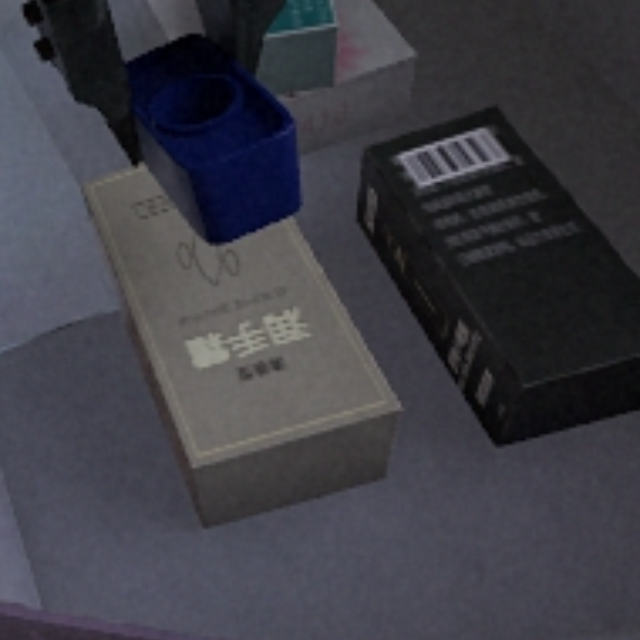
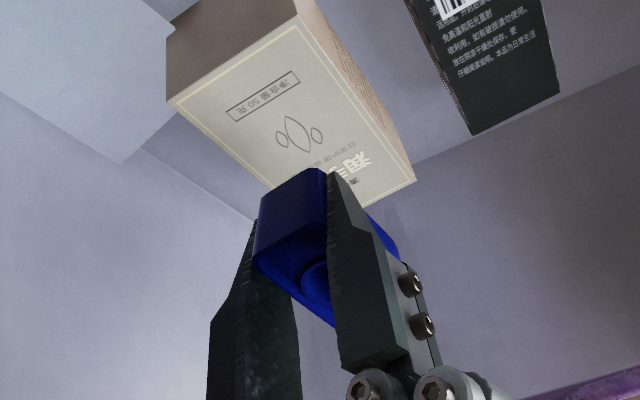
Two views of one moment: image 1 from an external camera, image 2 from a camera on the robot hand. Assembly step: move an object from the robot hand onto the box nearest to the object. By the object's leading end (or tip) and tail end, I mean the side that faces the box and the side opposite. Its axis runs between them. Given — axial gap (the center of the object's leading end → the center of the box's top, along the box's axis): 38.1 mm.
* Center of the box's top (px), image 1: (218, 278)
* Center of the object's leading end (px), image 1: (213, 177)
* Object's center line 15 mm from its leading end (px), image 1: (201, 129)
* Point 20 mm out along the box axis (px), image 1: (214, 236)
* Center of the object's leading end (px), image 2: (331, 223)
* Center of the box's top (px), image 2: (310, 147)
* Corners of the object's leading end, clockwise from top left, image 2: (253, 198), (316, 158), (402, 246), (344, 276)
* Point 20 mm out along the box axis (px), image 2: (320, 189)
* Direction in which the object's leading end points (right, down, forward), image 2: [-0.04, -0.67, 0.74]
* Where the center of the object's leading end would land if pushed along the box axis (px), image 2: (310, 139)
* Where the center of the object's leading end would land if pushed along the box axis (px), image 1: (221, 265)

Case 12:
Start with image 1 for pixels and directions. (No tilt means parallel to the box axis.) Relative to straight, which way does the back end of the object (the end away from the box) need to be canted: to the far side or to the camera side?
Camera side

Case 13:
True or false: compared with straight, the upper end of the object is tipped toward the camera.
False

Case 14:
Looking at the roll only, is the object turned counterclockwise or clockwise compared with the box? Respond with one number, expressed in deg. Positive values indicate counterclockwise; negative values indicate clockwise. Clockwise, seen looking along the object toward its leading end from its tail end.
6

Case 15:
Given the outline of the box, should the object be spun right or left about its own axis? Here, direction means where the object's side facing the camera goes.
Left

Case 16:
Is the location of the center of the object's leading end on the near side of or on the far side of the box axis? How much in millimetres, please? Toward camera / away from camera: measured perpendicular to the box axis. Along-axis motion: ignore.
4.3 mm to the far side

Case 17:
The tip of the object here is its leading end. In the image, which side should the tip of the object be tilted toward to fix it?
Left

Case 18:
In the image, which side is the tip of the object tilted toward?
Right
